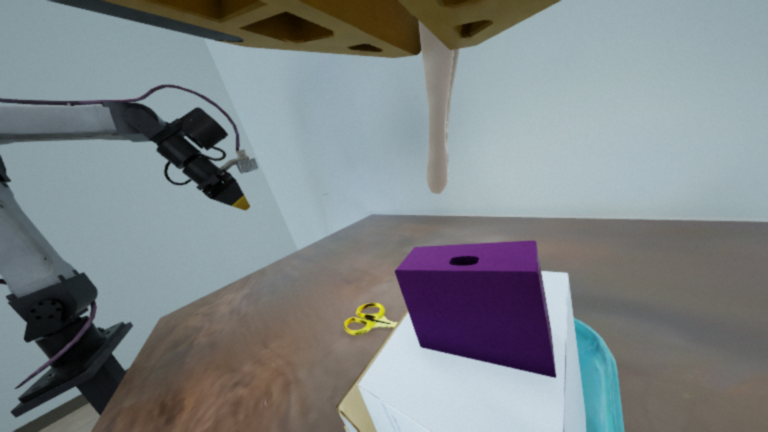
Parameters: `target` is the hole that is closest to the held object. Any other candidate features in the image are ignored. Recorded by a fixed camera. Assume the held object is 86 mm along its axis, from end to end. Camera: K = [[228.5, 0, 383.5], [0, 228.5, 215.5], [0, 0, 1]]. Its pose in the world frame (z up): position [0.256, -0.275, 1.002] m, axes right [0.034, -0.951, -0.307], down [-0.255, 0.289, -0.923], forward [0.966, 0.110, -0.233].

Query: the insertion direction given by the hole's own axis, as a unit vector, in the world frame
[0.00, 0.00, -1.00]
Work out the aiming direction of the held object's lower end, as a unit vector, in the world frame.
[0.27, 0.22, -0.94]
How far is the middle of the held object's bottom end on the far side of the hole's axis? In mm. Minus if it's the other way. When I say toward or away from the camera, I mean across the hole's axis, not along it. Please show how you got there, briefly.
Lower end at (436, 191), hole at (463, 260)
Gap along the axis ≈ 26.2 mm
Pushed straight in, it lands at (457, 268)
Its miss has a component of 6.2 px closer to the camera
Scale that way ≈ 1.54 px/mm
Offset = 6.2 / 1.54 = 4.0 mm
Final answer: -4.0
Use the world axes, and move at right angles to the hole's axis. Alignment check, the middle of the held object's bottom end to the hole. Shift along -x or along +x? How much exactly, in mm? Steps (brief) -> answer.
Move right ≈ 2.6 mm, along [-0.16, -0.99, 0.00]
Move farther from the camera ≈ 4.0 mm, along [0.99, -0.16, 0.00]
x: 2.6 × -0.16 + 4.0 × 0.99 = 3.5 mm
Final answer: +x, 3.5 mm
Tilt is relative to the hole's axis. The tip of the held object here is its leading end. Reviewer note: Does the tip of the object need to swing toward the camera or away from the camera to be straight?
The tip needs to swing 14° toward the camera.
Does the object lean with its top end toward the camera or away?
toward
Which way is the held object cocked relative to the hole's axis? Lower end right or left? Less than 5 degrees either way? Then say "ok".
left
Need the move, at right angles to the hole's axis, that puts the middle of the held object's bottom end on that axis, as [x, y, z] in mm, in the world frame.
[3.6, -3.2, 0.0]
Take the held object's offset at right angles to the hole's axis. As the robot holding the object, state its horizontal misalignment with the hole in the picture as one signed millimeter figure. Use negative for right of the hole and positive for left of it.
+2.6 mm
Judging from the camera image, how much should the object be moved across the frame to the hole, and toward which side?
2.6 mm toward the right
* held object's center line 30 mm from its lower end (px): (440, 74)
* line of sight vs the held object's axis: 65 degrees
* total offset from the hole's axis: 4.8 mm
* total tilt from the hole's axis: 20 degrees
